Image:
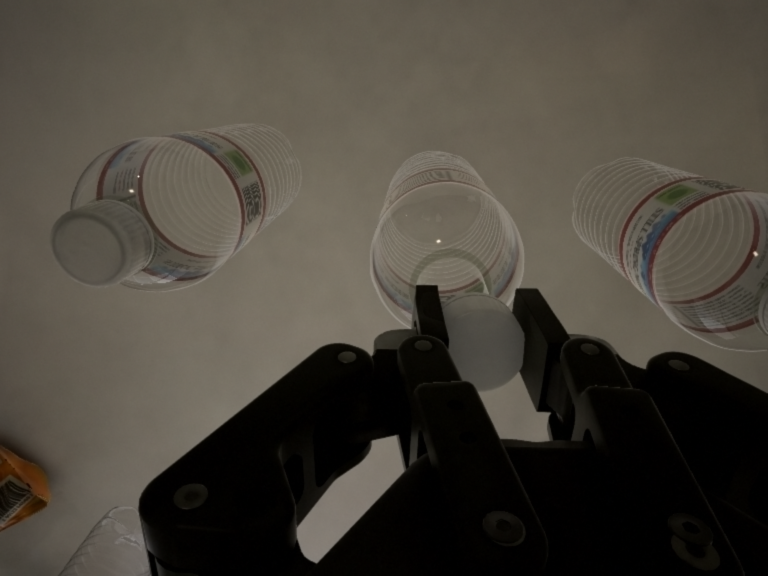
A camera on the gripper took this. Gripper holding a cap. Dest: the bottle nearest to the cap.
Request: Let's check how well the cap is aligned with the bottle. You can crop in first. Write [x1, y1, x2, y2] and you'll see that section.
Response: [370, 160, 600, 390]
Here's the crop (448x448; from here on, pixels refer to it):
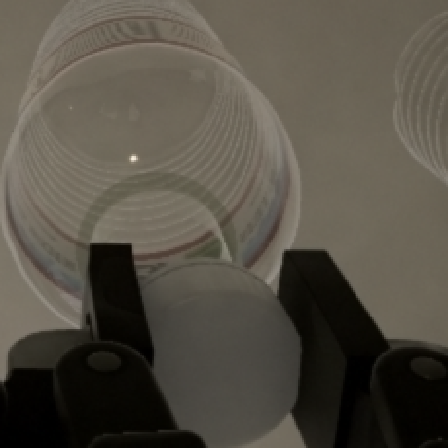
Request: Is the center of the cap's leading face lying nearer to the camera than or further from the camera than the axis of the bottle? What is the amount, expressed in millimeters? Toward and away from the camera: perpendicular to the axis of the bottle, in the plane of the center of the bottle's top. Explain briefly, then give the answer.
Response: Leading end at (199, 338), bottle at (156, 252)
Gap along the axis ≈ 20.5 mm
Pushed straight on, it lands at (188, 290)
Its miss has a component of 43.5 px further from the camera
Scale that way ≈ 5.06 px/mm
Offset = 43.5 / 5.06 = 8.6 mm
Answer: further, 8.6 mm
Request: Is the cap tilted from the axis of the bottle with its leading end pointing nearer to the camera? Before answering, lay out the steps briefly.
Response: Leading end at (199, 338)
10 mm back along its center line: (210, 361)
If it were straight, that would be at (206, 365)
The difference has a component of 2.5 px nearer to the camera
At about 5.74 px/mm, that's 2.5 / 5.74 = 0.4 mm
Its rear end leans asin(0.4 / 10) = 2° that way, so its leading end points further from the camera
Answer: no
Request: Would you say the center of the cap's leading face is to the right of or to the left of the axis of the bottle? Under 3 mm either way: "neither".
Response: right
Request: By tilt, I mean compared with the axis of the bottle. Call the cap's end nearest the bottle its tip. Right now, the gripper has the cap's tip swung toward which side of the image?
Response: Left
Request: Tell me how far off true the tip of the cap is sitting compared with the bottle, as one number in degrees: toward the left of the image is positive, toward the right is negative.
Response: 4°
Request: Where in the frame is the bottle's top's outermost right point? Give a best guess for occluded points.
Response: (237, 235)
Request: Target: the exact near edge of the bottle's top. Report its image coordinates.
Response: (139, 176)
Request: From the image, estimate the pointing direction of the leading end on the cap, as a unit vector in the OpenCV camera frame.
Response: [0.00, -0.29, 0.96]
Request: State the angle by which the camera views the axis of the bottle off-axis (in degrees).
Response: 21 degrees
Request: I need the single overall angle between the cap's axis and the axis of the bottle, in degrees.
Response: 5 degrees
